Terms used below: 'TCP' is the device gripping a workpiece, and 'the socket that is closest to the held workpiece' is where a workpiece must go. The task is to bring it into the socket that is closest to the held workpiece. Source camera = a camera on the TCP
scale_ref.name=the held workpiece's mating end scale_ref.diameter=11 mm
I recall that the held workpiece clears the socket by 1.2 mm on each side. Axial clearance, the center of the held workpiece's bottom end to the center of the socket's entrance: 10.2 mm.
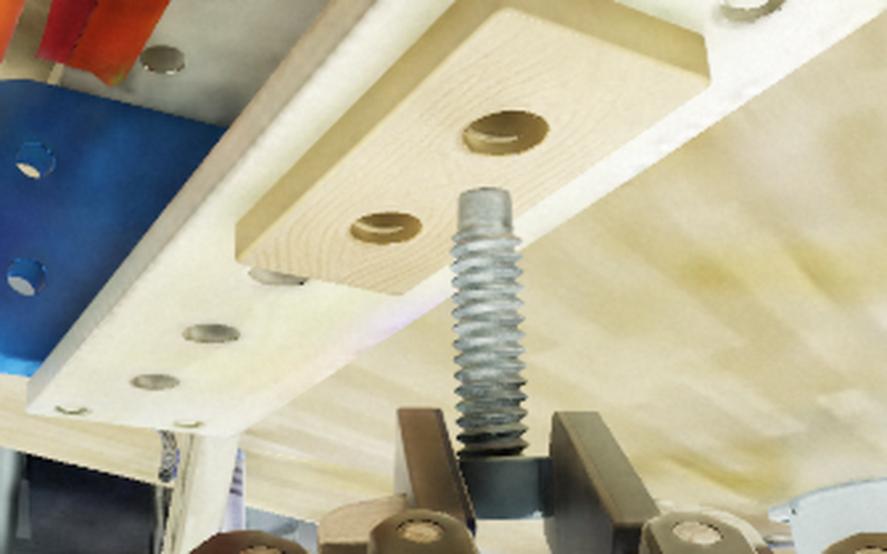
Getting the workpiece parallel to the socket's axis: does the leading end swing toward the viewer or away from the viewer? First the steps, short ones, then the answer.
If it were straight, the workpiece would be seen about 62° from end-on
It's seen about 76° from end-on
Its rear end leans 76 - 62 = 14° away from the viewer, so its leading end points toward the viewer
Final answer: Away
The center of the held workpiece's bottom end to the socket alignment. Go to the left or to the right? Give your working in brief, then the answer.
Leading end at [484, 192], socket at [505, 135]
Gap along the axis ≈ 10.2 mm
Pushed straight in, it lands at [479, 136]
Its miss has a component of 26.4 px to the left
Scale that way ≈ 6.35 px/mm
Offset = 26.4 / 6.35 = 4.2 mm
Final answer: Right
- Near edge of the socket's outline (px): [504, 111]
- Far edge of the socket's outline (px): [507, 156]
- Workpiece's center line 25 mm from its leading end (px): [489, 350]
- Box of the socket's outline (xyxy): [463, 111, 549, 157]
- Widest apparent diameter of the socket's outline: 86 px
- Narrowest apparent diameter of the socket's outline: 45 px
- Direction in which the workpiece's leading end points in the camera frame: [-0.02, -1.00, 0.08]
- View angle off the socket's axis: 59°
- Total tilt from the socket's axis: 15°
